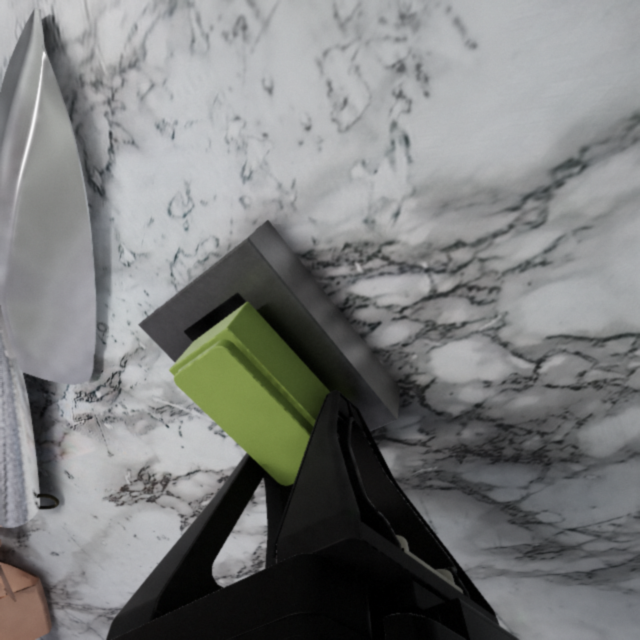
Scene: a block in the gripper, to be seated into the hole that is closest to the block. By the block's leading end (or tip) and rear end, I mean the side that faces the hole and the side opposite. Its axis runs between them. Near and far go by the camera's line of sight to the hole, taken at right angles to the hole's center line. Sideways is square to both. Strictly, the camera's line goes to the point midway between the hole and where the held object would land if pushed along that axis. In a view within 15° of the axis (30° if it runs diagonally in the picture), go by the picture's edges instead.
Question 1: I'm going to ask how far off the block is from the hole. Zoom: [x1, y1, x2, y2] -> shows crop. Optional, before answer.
[180, 230, 510, 560]
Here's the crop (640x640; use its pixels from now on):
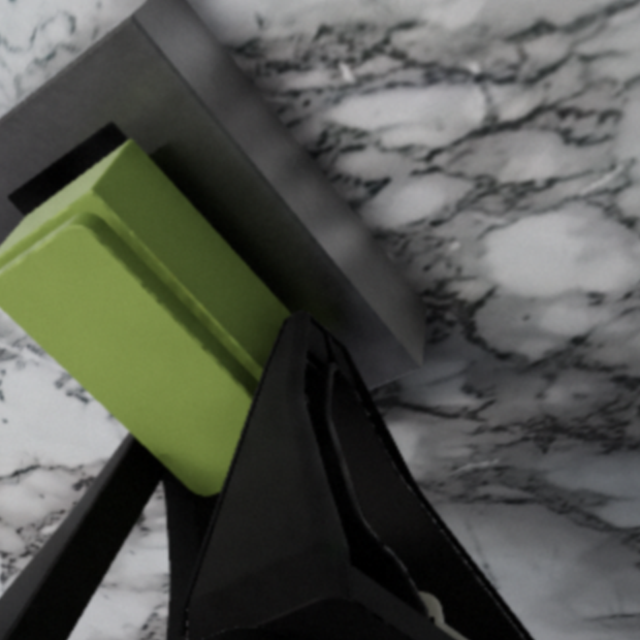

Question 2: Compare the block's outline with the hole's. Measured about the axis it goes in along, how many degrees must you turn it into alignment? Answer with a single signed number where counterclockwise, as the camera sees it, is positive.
-2 degrees

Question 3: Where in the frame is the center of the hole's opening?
[159, 274]

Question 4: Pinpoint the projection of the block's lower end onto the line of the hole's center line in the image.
[148, 295]

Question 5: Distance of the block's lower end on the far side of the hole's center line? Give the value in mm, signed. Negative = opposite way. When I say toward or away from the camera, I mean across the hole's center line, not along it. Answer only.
-5.1

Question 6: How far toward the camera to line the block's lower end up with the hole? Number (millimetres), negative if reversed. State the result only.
-5.1

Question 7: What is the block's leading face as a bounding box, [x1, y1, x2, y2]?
[25, 137, 342, 422]

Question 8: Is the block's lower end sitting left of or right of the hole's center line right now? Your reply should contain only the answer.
right

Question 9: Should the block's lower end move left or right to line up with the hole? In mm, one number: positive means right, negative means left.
-6.4

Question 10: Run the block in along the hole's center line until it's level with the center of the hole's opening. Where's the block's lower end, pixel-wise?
[195, 272]

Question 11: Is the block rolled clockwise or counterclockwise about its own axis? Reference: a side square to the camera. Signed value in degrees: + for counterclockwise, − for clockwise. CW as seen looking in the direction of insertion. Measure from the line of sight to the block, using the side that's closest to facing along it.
-27

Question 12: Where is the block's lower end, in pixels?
[185, 293]

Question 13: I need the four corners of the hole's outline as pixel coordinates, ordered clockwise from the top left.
[6, 196], [112, 120], [310, 351], [199, 402]

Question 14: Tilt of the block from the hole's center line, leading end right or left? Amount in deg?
0°

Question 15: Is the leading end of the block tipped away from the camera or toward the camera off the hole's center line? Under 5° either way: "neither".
neither

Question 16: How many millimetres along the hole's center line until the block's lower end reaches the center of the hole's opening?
7.2 mm

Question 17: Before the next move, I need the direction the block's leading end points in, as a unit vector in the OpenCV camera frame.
[0.21, -0.49, 0.85]
